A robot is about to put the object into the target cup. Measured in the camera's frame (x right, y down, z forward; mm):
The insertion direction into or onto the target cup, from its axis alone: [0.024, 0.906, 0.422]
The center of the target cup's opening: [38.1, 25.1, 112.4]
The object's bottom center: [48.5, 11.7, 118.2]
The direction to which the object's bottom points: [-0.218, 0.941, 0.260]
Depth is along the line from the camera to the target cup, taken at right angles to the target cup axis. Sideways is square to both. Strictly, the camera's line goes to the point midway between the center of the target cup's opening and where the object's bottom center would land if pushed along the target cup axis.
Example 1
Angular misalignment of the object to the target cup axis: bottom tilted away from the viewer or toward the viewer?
toward
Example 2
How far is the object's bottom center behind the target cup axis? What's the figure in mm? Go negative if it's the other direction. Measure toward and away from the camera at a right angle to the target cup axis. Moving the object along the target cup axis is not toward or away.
+14.3
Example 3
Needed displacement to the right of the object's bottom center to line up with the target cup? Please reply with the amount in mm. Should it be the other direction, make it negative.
-5.5
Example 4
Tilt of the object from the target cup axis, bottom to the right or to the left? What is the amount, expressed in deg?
left, 9°
